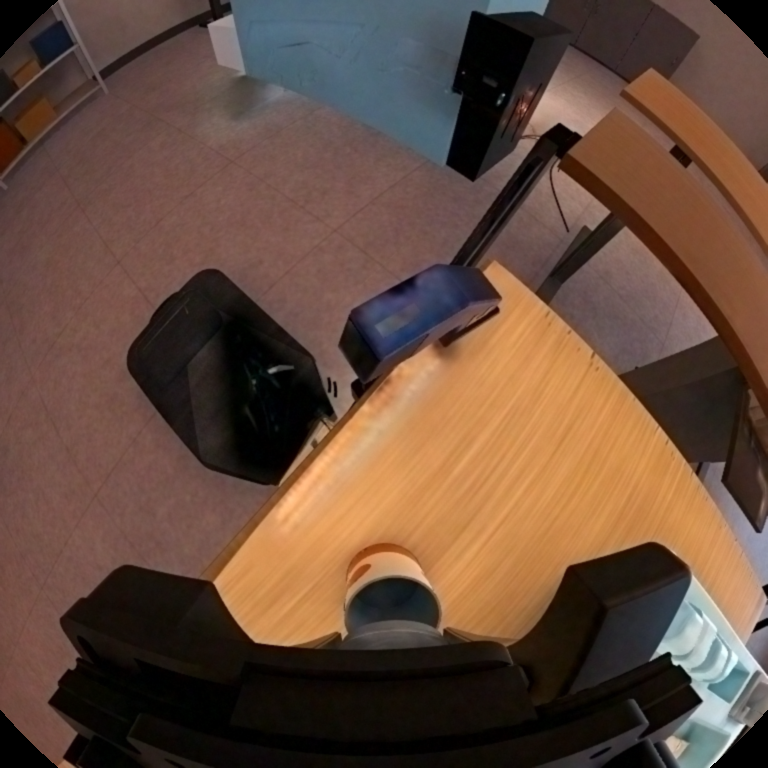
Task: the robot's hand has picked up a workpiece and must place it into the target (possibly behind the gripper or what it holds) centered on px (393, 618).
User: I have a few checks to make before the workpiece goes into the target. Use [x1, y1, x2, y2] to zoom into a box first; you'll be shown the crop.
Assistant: [280, 520, 470, 710]
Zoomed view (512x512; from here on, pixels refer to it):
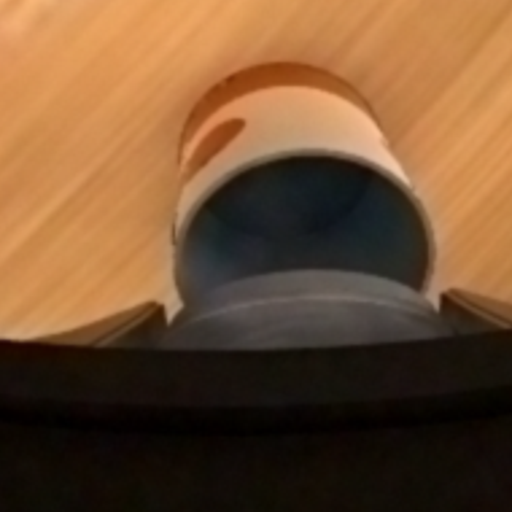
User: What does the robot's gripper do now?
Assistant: Swing the workpiece's back end 6.6 deg to the right and 26.2 deg nearer to the camera, pivoting on its leading end. Move the workpiece 2.7 mm to the right and 3.9 mm nearer to the camera. Then push it straight in.
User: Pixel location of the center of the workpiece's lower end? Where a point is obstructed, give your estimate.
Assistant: [304, 342]
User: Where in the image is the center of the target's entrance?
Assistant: [305, 264]
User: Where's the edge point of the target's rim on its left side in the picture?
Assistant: [181, 284]
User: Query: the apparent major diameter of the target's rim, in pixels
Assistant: 249
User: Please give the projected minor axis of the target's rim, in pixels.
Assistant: 205
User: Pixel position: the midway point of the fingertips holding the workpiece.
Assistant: [295, 319]
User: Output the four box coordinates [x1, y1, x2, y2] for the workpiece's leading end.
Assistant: [165, 268, 440, 401]
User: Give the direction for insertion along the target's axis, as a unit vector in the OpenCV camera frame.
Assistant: [-0.07, 0.20, 0.98]
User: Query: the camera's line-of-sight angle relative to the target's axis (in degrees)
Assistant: 27.4
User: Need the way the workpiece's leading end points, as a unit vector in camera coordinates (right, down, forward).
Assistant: [-0.02, -0.26, 0.97]
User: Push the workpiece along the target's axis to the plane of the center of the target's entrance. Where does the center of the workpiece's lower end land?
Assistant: [293, 286]
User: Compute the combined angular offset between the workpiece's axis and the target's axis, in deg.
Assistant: 27.0
